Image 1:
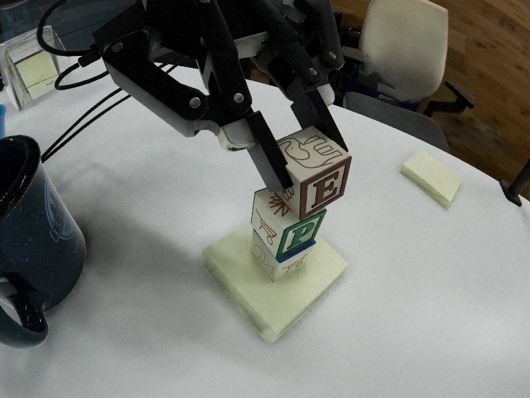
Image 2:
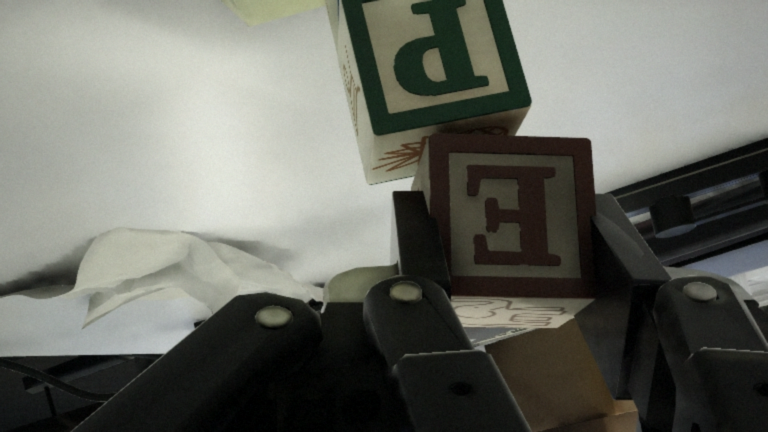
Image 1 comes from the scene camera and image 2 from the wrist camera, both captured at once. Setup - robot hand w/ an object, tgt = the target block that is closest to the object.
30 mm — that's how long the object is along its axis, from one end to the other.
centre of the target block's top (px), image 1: (291, 200)
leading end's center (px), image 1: (306, 190)
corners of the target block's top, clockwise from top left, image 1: (254, 191), (296, 176), (328, 209), (284, 230)
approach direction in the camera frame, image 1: [-0.12, 0.68, 0.72]
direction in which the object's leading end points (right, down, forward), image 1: [0.09, 0.61, 0.79]
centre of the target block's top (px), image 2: (444, 148)
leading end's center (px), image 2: (494, 163)
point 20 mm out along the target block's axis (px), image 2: (470, 246)
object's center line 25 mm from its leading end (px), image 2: (499, 290)
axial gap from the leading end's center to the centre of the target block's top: 4.8 mm
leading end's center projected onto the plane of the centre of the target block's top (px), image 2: (488, 141)
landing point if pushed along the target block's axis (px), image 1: (304, 196)
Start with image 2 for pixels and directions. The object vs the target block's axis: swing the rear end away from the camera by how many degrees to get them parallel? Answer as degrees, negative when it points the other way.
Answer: 4.4
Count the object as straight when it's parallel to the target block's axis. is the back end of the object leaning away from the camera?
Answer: no
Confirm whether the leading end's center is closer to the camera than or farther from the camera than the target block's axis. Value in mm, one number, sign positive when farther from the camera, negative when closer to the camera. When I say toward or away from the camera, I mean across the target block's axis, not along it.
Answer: 2.7
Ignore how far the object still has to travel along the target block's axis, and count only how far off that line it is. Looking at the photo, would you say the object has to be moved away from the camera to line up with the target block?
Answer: No
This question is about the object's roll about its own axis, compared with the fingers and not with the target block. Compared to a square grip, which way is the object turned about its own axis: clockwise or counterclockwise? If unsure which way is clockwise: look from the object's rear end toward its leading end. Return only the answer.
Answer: clockwise
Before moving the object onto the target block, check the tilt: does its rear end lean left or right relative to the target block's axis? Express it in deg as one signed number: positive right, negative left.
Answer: -12.3
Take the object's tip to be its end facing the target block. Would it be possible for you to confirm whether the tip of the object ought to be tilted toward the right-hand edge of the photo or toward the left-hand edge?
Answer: It ought to be tilted toward the left-hand edge.
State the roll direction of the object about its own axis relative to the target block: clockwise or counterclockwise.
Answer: clockwise
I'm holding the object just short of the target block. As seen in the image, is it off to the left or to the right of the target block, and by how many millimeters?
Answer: To the right, 8.5 mm
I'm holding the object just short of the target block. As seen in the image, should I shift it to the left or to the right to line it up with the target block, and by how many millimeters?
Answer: To the left, 8.5 mm
